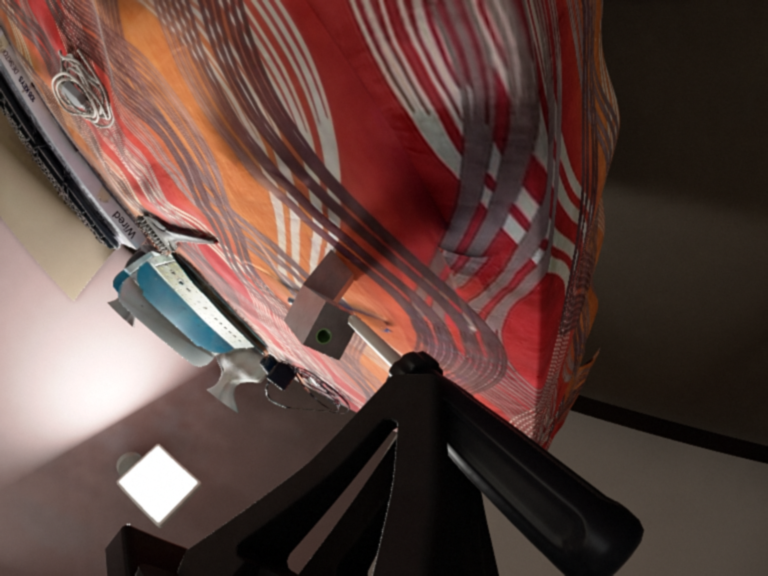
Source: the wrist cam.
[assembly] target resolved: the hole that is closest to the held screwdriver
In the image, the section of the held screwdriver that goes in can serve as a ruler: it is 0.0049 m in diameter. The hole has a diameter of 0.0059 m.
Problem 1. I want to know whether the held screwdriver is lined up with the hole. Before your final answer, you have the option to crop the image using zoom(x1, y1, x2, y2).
zoom(300, 280, 400, 380)
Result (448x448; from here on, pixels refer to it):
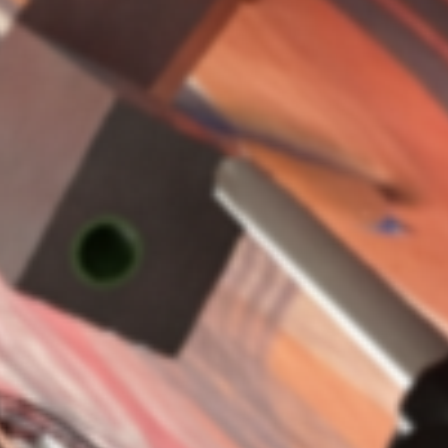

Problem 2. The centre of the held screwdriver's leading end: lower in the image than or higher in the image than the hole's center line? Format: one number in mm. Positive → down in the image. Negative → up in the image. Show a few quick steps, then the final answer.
Leading end at (224, 165), hole at (106, 252)
Gap along the axis ≈ 12.5 mm
Pushed straight in, it lands at (176, 131)
Its miss has a component of 110.8 px up in the image
Scale that way ≈ 9.92 px/mm
Offset = 110.8 / 9.92 = 11.2 mm
So: -11.2

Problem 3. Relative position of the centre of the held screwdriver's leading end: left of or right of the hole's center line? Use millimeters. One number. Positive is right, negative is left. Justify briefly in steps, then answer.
Leading end at (224, 165), hole at (106, 252)
Gap along the axis ≈ 12.5 mm
Pushed straight in, it lands at (176, 131)
Its miss has a component of 74.7 px right
Scale that way ≈ 9.89 px/mm
Offset = 74.7 / 9.89 = 7.6 mm
So: 7.6

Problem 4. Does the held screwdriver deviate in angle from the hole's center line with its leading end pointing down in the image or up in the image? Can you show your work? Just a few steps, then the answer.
Leading end at (224, 165)
30 mm back along its center line: (381, 319)
If it were straight, that would be at (374, 268)
The difference has a component of 53.9 px down in the image
At about 12.5 px/mm, that's 53.9 / 12.5 = 4.3 mm
Its tail end leans asin(4.3 / 30) = 8° that way, so its leading end points up in the image
So: up

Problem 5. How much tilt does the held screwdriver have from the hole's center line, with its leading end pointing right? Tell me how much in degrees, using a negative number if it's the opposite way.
-2

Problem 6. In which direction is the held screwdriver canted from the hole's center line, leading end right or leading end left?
left

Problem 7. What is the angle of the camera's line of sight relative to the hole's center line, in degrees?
25°

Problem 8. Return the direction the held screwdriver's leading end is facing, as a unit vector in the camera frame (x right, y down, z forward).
[-0.47, -0.32, 0.82]

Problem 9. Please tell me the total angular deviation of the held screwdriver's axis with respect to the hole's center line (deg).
8°
